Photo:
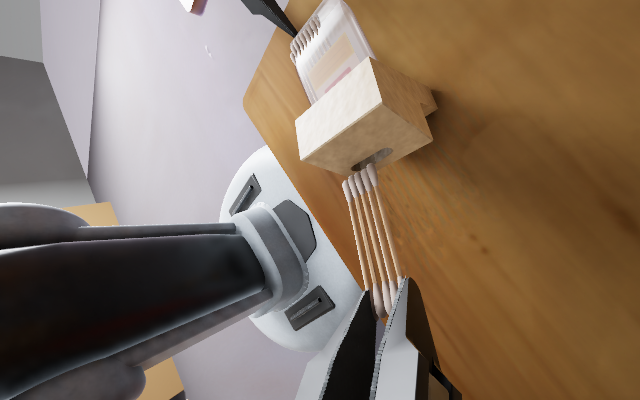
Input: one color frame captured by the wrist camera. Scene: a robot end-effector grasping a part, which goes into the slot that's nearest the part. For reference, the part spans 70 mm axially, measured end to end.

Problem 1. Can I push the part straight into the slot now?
Not yet. Swing the part's tail end 7° farther from the camera, pivoting on its leading end. Shift the part 0.79 cm right. Then guide it straight in.

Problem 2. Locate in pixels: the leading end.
(358, 171)

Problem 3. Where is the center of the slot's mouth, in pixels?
(371, 160)

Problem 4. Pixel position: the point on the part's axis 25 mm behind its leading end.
(368, 215)

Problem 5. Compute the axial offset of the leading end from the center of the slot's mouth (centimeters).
0.43

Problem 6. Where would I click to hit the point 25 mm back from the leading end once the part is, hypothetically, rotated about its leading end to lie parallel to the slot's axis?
(368, 217)
